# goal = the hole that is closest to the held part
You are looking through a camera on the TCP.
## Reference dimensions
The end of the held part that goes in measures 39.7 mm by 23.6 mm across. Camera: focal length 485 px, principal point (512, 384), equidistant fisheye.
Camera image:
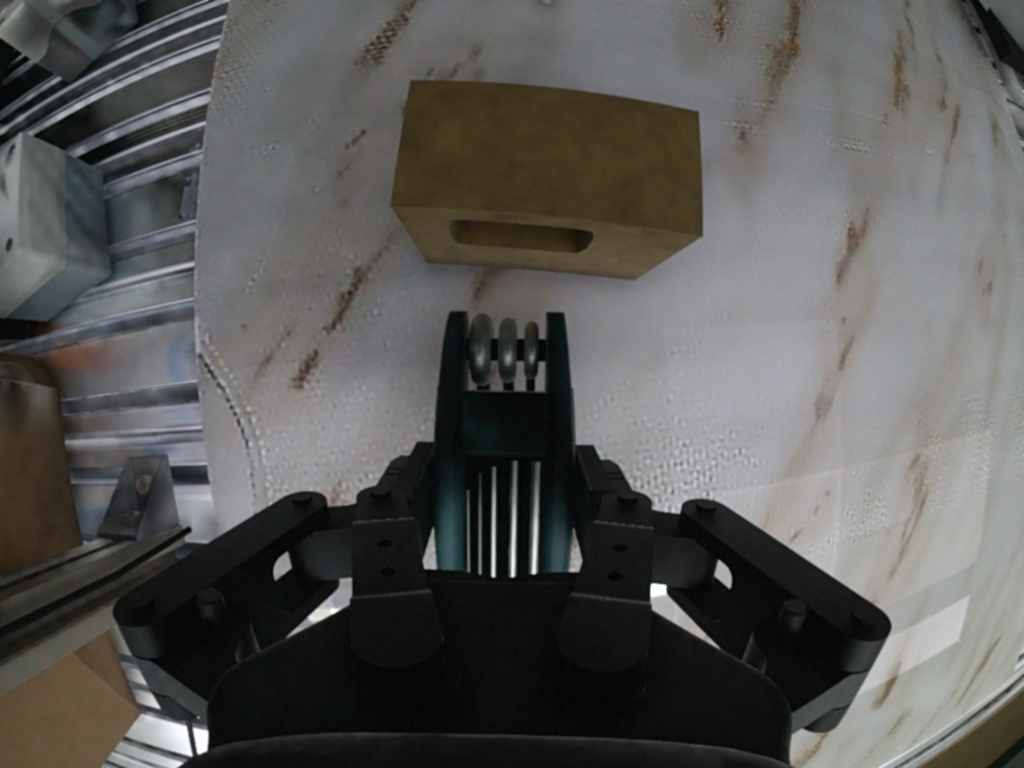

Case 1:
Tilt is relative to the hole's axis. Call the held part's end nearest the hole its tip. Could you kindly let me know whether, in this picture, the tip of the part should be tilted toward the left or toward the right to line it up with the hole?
The tip should be tilted toward the right.
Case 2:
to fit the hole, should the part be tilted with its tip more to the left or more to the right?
right
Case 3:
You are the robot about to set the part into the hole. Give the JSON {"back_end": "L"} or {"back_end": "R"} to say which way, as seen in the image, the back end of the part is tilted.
{"back_end": "R"}
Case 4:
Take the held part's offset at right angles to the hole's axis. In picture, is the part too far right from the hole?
No
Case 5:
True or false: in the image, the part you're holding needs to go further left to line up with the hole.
False
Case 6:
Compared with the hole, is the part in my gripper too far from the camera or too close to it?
It's too close to the camera.
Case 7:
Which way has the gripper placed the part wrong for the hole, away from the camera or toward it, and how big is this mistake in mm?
Toward the camera, 9 mm.
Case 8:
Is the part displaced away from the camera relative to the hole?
No
